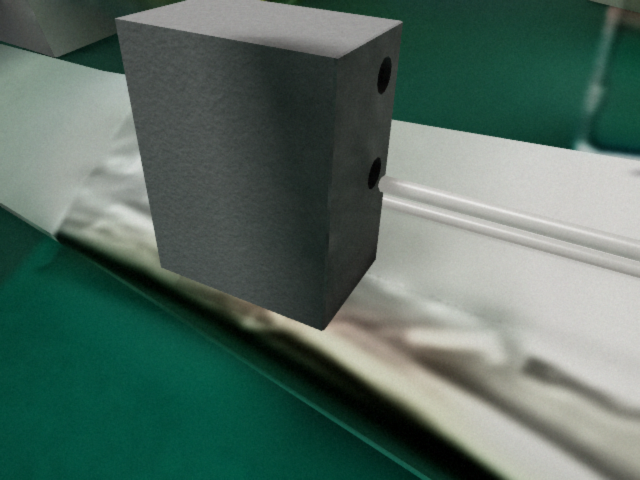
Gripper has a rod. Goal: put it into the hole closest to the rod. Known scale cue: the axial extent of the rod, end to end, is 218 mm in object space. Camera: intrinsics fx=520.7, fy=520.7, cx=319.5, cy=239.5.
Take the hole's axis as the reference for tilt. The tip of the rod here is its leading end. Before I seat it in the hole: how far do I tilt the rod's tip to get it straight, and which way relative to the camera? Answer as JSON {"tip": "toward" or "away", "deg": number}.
{"tip": "toward", "deg": 4.8}
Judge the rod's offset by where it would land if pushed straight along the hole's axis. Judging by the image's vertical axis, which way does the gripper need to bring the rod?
Up
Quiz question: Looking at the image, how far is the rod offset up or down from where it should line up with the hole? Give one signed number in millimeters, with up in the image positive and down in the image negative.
-2.1 mm
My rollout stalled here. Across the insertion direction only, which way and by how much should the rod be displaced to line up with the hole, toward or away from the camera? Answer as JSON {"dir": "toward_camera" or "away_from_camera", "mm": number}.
{"dir": "away_from_camera", "mm": 2.4}
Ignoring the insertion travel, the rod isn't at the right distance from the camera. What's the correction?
Move it farther from the camera.
